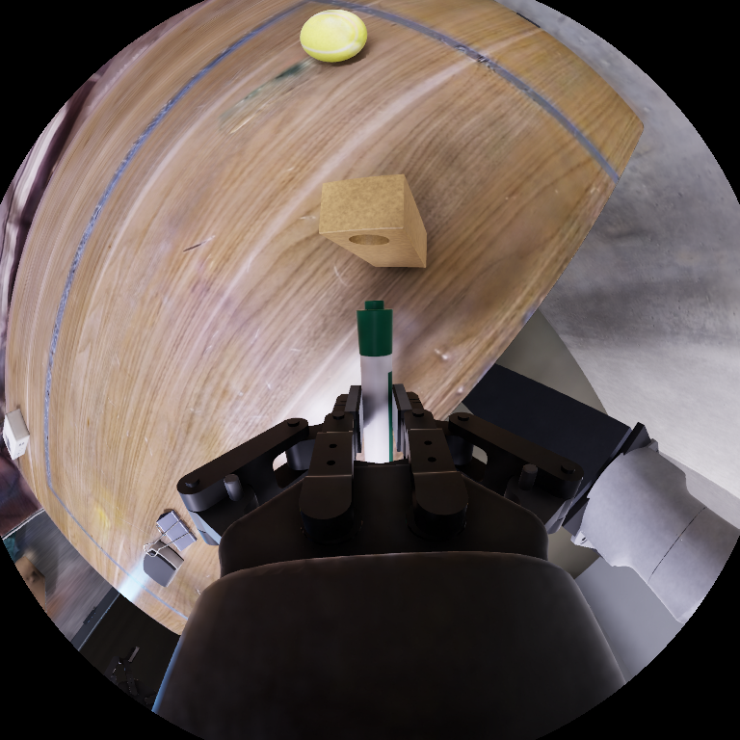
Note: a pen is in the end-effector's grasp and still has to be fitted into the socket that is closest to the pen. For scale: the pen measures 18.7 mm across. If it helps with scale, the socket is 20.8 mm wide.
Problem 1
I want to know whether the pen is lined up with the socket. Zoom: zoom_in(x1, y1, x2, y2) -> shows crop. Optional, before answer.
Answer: zoom_in(240, 170, 480, 410)
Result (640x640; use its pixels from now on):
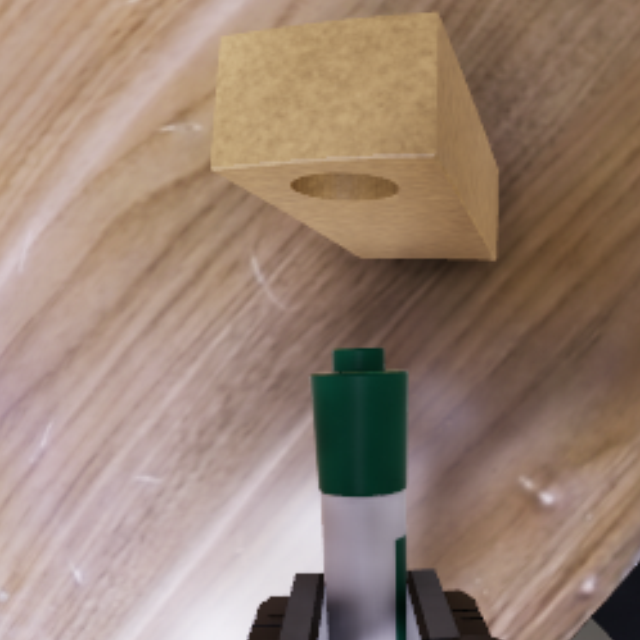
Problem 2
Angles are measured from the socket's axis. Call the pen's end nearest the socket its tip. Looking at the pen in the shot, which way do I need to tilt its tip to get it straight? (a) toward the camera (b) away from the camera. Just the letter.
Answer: b
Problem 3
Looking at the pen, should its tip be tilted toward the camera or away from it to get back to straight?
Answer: away
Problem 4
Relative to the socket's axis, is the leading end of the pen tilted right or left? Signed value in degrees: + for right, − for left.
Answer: -4
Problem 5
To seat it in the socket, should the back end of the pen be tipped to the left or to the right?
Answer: left
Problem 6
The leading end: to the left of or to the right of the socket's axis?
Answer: Right
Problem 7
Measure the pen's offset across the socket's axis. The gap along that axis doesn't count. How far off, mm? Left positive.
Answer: -3.7 mm
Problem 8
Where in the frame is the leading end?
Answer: (358, 348)
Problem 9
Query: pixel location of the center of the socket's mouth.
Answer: (345, 187)
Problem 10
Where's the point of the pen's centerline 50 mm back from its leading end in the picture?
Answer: (366, 599)
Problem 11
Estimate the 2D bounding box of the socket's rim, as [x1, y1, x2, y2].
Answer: [290, 172, 399, 200]
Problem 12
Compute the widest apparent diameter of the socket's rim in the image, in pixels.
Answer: 109 px
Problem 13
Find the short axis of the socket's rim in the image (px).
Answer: 28 px
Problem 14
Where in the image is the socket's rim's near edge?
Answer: (344, 172)
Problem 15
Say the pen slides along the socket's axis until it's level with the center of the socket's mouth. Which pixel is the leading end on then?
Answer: (364, 188)
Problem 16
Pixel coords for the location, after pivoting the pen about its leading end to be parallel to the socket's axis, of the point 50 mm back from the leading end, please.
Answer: (348, 603)
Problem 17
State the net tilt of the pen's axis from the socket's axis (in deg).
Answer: 5 deg
